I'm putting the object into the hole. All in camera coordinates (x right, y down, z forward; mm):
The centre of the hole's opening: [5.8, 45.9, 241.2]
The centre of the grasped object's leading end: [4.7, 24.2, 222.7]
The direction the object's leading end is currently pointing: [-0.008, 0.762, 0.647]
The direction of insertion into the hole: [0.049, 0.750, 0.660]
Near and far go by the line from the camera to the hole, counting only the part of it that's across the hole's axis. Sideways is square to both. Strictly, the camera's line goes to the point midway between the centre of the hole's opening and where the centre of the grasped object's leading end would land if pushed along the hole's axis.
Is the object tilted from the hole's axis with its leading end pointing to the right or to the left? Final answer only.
left

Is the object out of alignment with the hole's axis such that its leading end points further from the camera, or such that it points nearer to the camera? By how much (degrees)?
1° nearer

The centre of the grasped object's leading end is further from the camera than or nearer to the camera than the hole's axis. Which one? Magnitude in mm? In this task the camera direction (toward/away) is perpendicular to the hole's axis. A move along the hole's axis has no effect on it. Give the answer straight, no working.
0.4 mm further

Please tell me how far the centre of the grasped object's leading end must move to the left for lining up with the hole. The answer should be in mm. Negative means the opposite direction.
0.3
